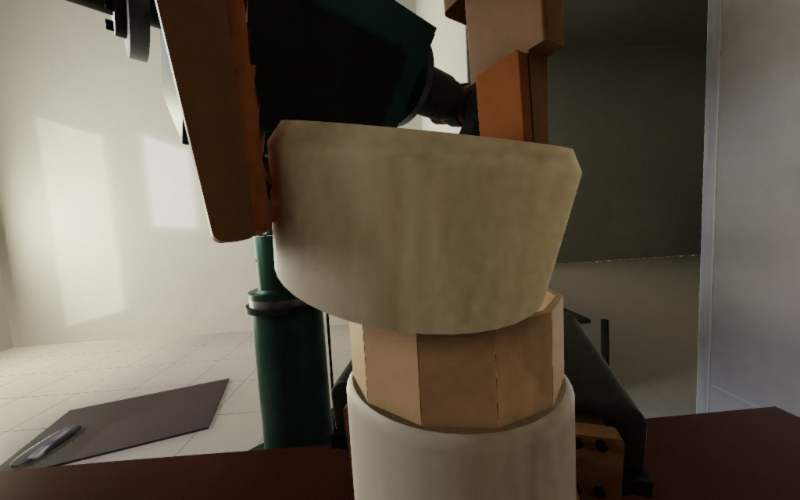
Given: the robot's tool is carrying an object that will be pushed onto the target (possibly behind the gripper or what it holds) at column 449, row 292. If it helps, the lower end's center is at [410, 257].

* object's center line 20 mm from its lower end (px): [421, 155]
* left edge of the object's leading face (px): [288, 243]
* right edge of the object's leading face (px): [536, 272]
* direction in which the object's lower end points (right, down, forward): [-0.10, 0.93, 0.35]
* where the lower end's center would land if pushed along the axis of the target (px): [412, 304]
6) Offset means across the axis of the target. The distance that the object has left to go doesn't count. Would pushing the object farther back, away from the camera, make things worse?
No
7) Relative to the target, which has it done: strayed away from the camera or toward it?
toward
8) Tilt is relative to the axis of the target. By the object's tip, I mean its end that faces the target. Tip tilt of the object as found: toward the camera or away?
As found, the tip is tilted 15° away from the camera.
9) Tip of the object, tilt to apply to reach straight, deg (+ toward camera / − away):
15°
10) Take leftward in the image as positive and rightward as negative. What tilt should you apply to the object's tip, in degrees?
-10°
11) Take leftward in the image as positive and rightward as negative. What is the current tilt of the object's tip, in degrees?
10°
